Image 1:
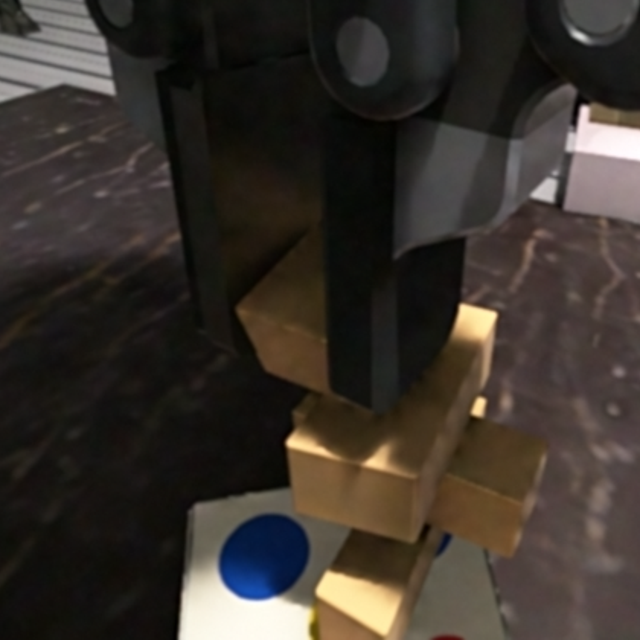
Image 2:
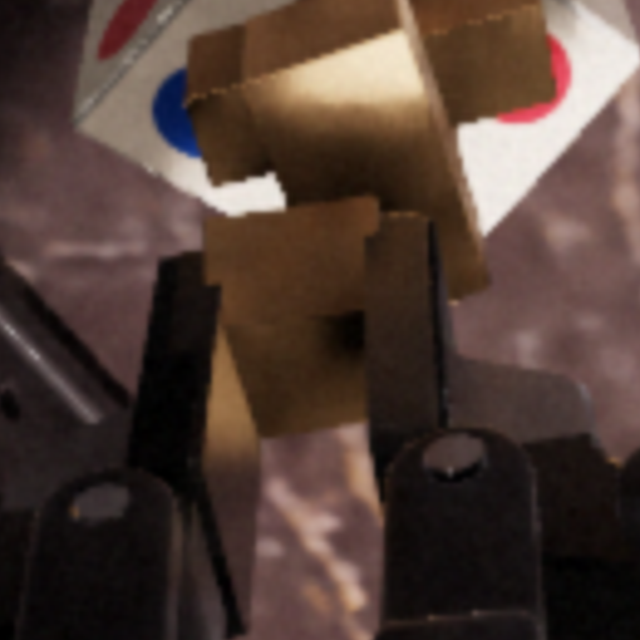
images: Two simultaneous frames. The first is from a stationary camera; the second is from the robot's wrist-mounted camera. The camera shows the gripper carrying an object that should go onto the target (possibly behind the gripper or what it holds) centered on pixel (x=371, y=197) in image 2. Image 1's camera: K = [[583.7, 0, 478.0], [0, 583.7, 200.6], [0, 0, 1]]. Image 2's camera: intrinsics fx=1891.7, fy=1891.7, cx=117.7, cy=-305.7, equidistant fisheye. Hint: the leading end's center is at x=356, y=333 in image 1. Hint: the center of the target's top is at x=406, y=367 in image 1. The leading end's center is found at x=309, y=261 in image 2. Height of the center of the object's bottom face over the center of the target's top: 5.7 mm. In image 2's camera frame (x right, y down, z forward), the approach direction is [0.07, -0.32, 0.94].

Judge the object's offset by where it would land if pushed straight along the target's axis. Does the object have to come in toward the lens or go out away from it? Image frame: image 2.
in
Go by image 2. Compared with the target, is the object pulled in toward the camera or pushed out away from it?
Pushed out
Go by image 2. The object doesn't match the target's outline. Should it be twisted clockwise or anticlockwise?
anticlockwise
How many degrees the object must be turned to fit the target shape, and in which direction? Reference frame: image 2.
4.1° counterclockwise
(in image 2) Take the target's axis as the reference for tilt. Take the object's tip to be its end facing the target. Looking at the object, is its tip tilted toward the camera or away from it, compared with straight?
toward
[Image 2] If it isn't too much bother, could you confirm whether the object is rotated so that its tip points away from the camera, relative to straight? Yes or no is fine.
No
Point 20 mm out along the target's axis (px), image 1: x=411, y=260
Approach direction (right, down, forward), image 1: [-0.09, 0.87, 0.49]
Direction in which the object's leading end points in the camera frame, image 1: [0.04, 0.74, 0.67]
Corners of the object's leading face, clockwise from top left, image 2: x=202, y=216, x=372, y=184, x=410, y=303, x=251, y=331
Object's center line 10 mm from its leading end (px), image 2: x=313, y=337
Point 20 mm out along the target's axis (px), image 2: x=380, y=311
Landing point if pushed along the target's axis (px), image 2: x=308, y=230
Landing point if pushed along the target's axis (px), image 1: x=356, y=362
